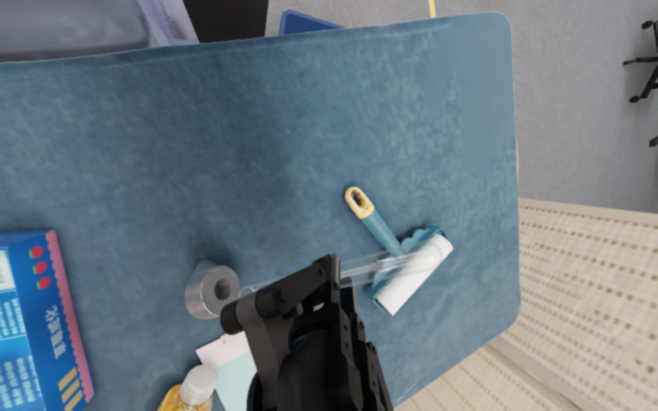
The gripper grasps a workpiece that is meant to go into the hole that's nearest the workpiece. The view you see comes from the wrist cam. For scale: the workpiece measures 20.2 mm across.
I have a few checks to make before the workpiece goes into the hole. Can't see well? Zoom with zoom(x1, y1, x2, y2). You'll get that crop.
zoom(170, 270, 270, 370)
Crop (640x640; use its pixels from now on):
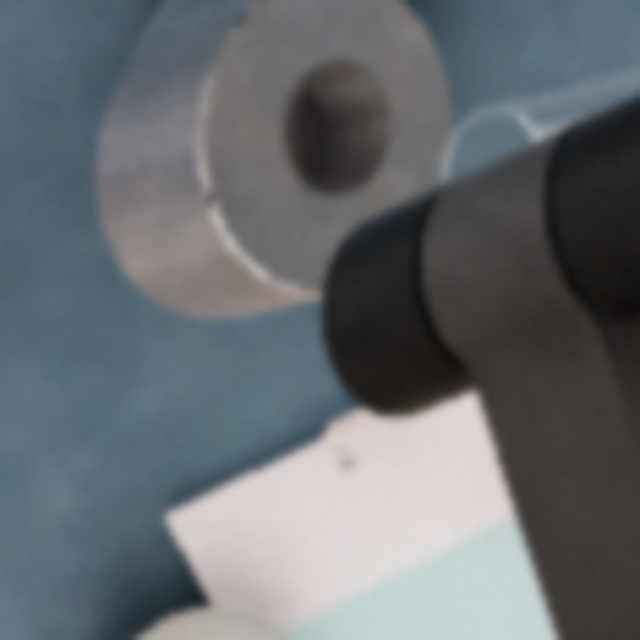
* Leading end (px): [492, 169]
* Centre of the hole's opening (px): [340, 125]
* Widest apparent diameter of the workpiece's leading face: 129 px
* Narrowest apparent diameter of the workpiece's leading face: 101 px
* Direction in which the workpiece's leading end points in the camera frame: [-0.82, 0.34, 0.46]
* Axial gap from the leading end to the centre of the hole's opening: 33.0 mm
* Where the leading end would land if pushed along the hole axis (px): [345, 206]
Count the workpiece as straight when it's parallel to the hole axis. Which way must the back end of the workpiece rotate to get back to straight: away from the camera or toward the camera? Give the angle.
Away from the camera, 10°
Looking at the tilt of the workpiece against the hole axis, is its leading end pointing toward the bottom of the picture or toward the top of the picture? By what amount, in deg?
1° up
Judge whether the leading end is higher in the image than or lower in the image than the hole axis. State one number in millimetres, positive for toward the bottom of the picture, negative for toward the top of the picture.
+13.6
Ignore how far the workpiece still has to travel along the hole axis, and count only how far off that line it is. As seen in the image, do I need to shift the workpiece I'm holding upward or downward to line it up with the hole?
upward
